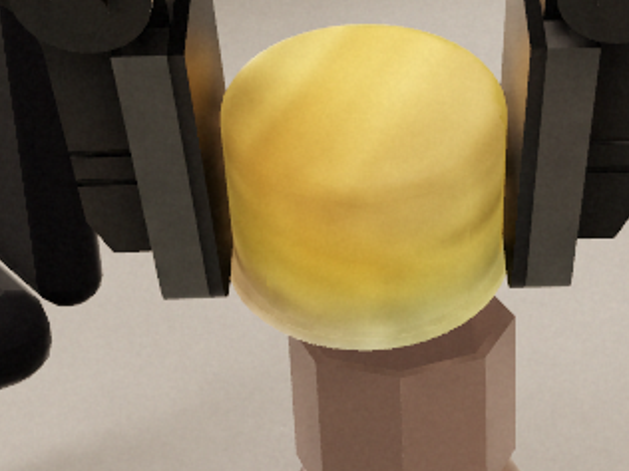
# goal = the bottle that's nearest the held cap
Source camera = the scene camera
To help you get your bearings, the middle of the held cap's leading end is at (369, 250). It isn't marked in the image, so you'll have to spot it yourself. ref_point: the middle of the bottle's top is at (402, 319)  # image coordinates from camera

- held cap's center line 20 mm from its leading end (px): (364, 112)
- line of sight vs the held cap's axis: 48.1°
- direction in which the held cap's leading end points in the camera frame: [-0.03, 0.78, 0.63]
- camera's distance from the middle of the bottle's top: 17.9 cm
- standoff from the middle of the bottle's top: 9.2 mm
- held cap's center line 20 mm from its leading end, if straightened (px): (362, 88)
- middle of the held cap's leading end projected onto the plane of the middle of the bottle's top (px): (372, 320)
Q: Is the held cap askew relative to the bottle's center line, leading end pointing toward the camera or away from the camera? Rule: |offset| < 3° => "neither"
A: away
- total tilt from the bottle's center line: 16.0°
